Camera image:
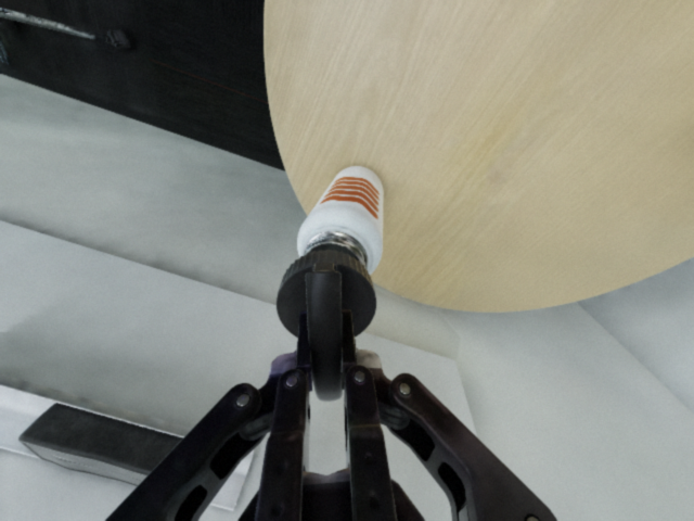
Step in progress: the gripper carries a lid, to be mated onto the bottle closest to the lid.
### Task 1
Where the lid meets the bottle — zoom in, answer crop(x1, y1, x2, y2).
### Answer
crop(200, 180, 470, 450)
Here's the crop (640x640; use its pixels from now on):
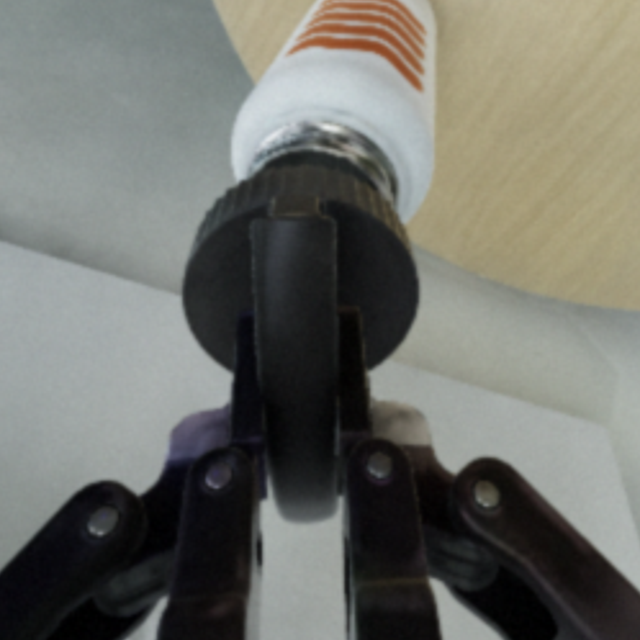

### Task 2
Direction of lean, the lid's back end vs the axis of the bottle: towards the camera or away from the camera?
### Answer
Towards

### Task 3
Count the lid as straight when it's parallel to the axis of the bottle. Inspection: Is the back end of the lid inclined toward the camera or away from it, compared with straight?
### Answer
The back end is inclined 10° toward the camera.

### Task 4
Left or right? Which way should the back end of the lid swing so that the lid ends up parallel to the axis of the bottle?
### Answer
Left

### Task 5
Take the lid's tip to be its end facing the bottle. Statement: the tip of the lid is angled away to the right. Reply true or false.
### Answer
false

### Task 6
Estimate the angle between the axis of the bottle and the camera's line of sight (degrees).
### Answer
37

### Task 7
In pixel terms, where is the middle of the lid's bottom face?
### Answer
(303, 262)

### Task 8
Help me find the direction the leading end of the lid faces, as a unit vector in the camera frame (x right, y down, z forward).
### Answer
[-0.07, -0.44, 0.90]

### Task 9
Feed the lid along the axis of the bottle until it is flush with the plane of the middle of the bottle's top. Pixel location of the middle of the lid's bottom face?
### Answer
(324, 193)

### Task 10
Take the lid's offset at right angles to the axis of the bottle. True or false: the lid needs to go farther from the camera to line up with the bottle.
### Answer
True

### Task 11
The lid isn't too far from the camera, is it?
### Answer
No, it isn't.

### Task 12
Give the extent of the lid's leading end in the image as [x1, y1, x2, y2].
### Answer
[193, 163, 409, 347]

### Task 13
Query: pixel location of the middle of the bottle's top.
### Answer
(315, 211)

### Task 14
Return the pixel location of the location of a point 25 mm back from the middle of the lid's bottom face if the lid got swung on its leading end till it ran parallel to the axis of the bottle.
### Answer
(285, 321)

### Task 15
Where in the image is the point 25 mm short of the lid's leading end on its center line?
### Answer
(302, 312)

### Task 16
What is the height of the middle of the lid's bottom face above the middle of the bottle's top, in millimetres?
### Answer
40
